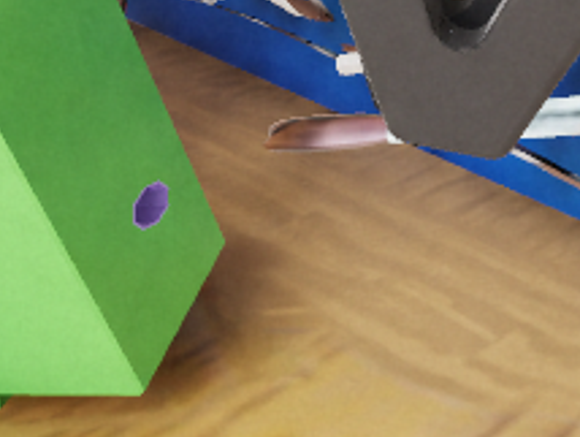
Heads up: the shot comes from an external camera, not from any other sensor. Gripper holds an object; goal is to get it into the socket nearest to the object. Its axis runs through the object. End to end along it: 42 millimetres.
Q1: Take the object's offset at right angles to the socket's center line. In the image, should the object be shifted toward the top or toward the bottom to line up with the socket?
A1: Toward the bottom
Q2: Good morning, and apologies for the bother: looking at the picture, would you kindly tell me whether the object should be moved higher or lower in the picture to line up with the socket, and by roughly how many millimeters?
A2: Lower, by 7.9 mm
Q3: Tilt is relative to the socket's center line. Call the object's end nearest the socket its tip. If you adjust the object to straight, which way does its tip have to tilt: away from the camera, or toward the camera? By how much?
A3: Away from the camera, 5 degrees
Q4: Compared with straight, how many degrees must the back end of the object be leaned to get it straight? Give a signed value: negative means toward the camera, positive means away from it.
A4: -5°
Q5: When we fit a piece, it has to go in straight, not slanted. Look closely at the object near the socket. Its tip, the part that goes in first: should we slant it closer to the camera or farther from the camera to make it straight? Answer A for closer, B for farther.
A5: B
